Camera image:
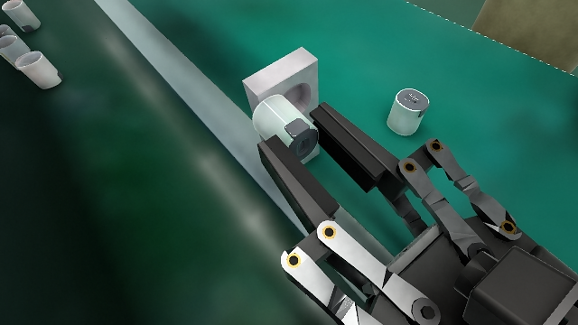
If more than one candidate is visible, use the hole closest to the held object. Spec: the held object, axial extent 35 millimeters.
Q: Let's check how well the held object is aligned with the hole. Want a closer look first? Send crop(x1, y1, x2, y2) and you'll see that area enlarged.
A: crop(210, 60, 350, 200)
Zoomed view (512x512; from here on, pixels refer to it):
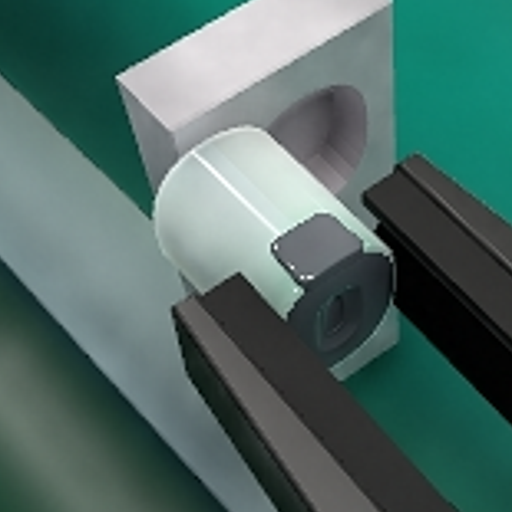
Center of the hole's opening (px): (309, 157)
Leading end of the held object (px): (218, 198)
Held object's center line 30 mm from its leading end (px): (319, 299)
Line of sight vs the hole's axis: 54°
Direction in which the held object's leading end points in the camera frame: [-0.60, -0.65, 0.47]
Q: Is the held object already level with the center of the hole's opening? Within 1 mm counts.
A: Yes
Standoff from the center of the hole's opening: 0 mm
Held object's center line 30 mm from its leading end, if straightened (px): (317, 301)
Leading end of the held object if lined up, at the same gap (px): (310, 158)
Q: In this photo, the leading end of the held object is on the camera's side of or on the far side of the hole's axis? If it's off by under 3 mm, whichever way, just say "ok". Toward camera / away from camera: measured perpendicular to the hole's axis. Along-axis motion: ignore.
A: Camera's side
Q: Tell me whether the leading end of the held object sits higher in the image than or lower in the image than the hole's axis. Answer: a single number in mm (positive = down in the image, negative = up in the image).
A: 17
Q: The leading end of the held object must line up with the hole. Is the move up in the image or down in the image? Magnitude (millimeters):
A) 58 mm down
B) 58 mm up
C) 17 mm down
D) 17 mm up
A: D
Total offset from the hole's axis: 21 mm
